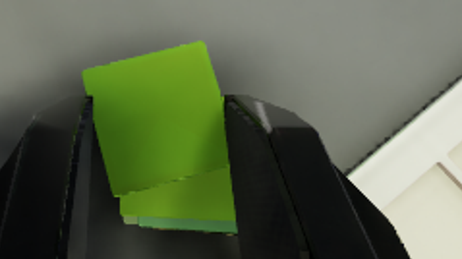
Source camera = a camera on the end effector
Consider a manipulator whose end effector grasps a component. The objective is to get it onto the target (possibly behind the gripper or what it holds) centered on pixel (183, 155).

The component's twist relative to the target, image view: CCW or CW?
CCW

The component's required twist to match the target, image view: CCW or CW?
CW

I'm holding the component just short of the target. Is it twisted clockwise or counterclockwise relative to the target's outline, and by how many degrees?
Counterclockwise, 17.7 degrees.

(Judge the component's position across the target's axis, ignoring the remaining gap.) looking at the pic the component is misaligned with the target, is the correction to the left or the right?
to the right

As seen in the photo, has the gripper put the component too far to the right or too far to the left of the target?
It has put it too far to the left.

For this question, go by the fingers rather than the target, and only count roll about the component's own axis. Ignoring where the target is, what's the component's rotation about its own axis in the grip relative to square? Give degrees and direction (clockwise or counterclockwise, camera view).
17.0° counterclockwise

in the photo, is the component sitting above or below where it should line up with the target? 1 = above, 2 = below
1
